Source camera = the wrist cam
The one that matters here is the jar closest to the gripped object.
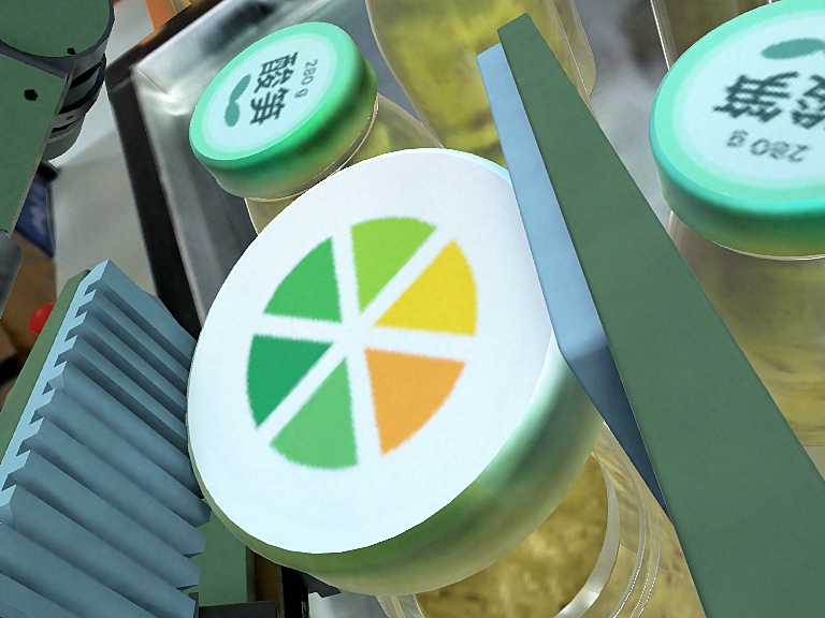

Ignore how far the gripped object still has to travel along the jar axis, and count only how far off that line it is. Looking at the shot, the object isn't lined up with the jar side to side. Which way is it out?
Right
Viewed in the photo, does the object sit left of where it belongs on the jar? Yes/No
No
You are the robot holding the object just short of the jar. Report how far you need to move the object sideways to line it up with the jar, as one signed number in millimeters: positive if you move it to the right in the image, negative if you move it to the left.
-4.3 mm
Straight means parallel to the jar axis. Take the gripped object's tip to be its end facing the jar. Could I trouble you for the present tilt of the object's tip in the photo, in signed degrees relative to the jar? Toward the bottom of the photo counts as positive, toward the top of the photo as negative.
-5°
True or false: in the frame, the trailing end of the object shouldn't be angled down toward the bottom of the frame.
True
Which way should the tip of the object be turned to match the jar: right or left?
Left
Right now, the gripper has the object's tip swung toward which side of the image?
Right
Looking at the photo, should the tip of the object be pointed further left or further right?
It should be pointed further left.
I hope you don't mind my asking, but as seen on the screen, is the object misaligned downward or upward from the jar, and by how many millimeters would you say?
Upward, 4.3 mm
